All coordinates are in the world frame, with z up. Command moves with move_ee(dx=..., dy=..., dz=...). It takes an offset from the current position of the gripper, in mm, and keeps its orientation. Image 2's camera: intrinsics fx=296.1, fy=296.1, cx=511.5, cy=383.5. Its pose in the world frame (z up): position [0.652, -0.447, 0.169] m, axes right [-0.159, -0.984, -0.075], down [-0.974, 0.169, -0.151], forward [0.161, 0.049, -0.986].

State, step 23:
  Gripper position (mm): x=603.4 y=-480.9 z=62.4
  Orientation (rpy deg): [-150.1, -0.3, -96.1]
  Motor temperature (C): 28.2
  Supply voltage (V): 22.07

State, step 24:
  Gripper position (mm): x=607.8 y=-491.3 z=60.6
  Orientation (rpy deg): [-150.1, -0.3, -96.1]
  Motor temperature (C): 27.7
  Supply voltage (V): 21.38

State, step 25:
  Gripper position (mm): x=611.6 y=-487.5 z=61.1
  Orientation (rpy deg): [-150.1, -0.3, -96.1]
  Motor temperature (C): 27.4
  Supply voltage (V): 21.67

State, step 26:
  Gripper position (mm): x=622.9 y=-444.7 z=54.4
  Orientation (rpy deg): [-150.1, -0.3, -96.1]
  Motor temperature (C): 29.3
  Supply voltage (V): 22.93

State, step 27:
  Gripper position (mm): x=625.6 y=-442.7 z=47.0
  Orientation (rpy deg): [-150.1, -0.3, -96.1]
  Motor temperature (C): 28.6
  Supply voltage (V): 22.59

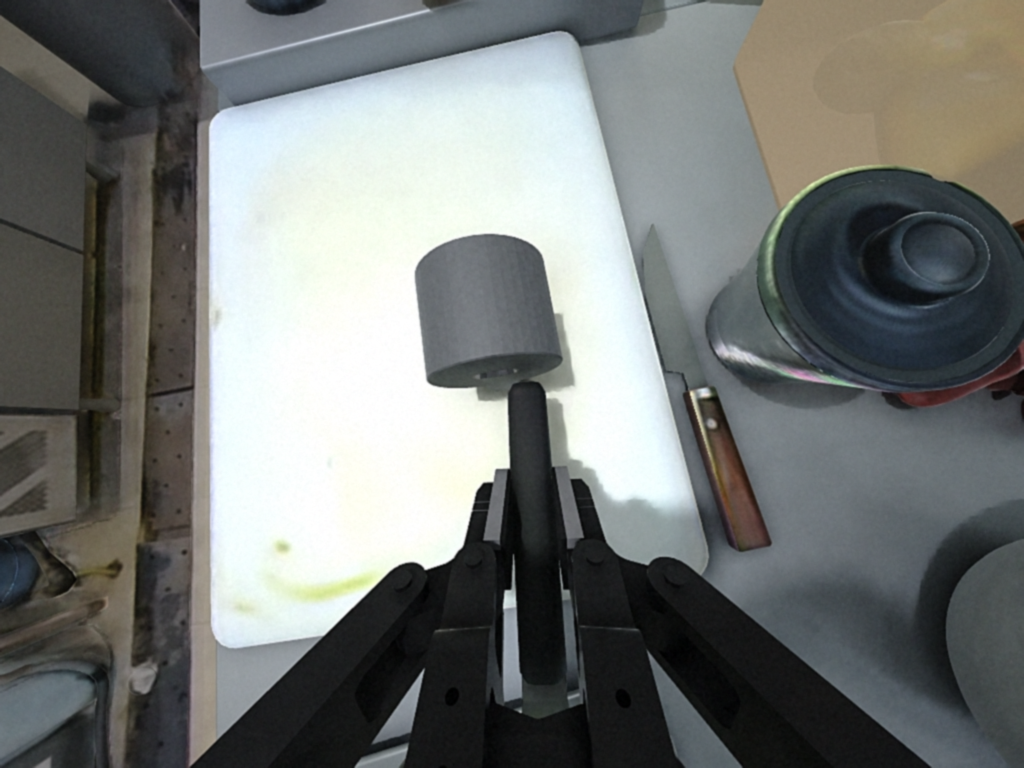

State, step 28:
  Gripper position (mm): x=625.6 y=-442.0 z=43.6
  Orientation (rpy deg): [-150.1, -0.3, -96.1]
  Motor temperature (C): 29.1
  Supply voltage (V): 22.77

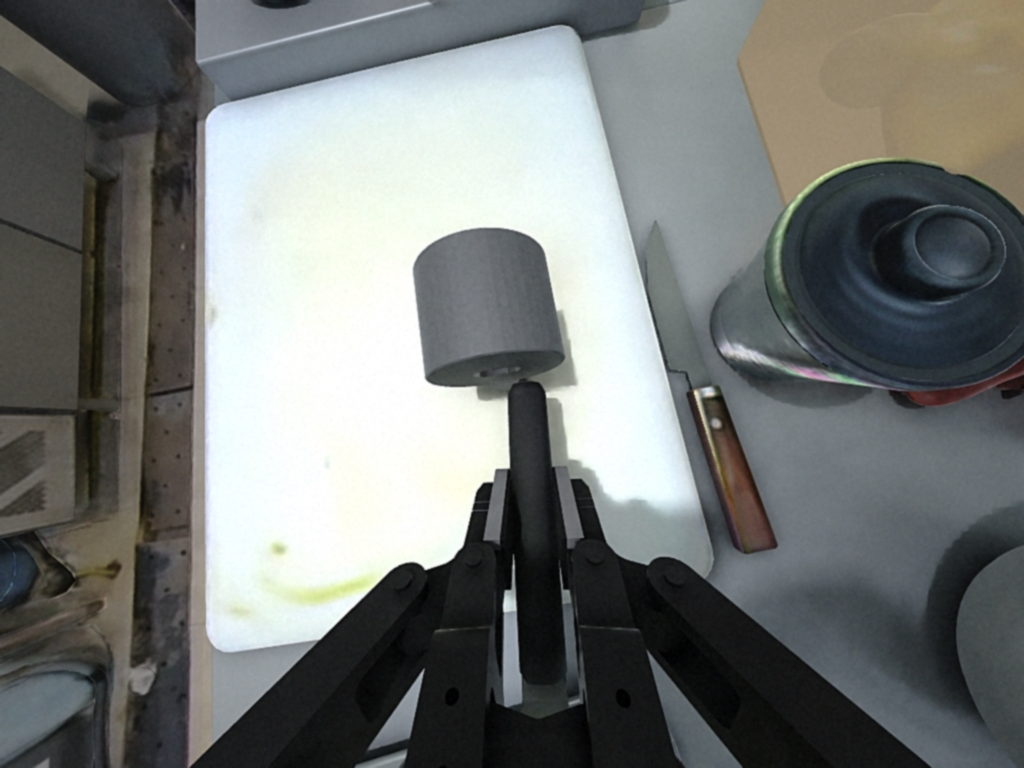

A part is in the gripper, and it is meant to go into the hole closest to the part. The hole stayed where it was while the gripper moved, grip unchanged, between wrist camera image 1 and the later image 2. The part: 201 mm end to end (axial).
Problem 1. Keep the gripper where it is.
move_ee(dx=0.0, dy=0.0, dz=0.0)

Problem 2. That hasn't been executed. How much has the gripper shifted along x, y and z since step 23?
x=22.2 y=38.9 z=-18.8

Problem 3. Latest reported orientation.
[-150.1, -0.3, -96.1]

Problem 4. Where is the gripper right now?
x=625.6 y=-442.0 z=43.6
